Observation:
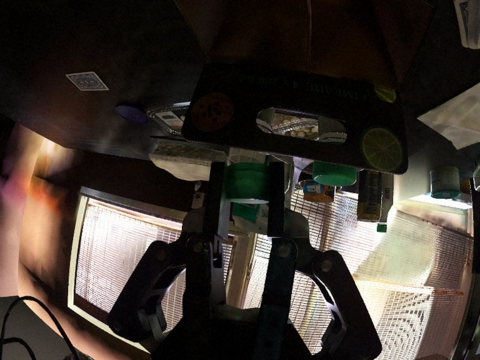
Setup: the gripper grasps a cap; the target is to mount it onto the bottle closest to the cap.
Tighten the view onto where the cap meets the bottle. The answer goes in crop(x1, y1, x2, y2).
crop(190, 150, 290, 250)
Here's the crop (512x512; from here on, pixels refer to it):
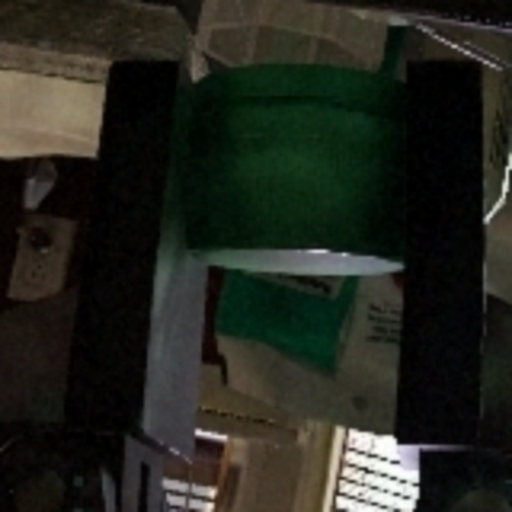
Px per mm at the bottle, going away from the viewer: 2.8
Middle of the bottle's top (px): [285, 56]
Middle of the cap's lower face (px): [306, 95]
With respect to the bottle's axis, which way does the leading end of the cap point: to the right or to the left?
Left
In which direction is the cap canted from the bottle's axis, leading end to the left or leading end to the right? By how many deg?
Left, 8°
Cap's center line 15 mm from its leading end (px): [300, 233]
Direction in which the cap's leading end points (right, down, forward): [0.05, -0.98, 0.21]
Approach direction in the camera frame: [0.19, -0.96, 0.21]
